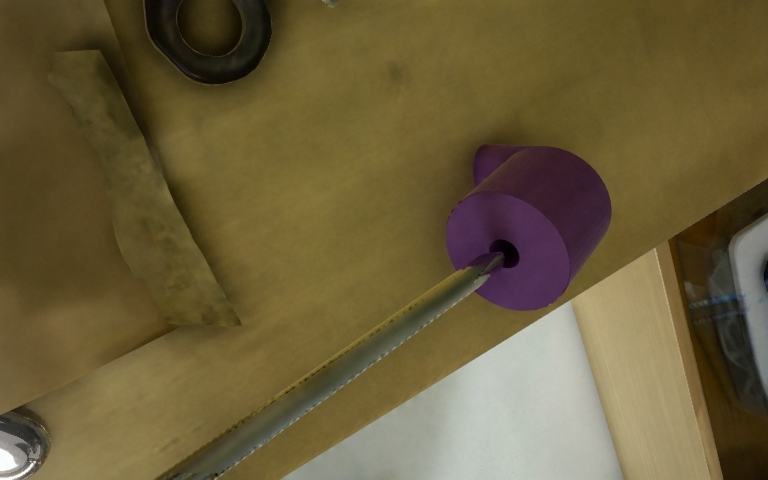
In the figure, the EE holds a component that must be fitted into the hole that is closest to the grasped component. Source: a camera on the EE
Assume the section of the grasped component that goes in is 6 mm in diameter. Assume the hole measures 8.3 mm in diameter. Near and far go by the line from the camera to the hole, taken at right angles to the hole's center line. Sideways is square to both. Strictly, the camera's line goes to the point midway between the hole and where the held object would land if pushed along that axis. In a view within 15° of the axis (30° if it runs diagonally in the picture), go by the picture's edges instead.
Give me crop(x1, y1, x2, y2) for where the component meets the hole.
crop(420, 190, 560, 330)
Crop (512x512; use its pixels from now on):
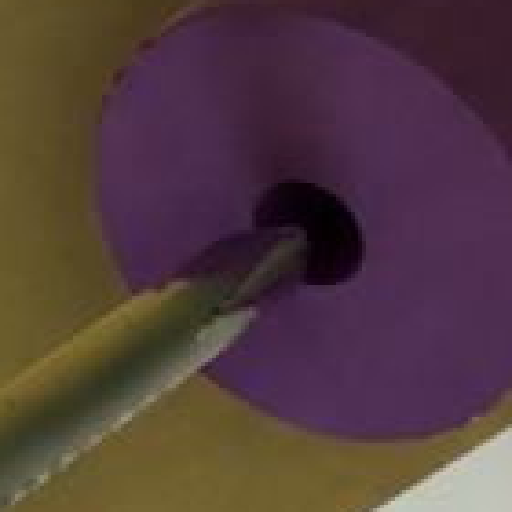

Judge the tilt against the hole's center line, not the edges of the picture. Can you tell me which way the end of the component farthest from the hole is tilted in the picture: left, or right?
Left

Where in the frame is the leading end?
(298, 239)

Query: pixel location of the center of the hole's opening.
(307, 234)

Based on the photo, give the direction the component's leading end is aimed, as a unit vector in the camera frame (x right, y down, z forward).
[0.70, -0.40, 0.59]

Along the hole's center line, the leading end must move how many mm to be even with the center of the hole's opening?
2 mm

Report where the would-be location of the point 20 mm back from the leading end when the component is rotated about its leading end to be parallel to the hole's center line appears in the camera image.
(155, 396)

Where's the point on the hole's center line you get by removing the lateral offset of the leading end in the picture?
(297, 244)

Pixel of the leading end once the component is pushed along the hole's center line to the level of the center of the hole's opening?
(307, 228)
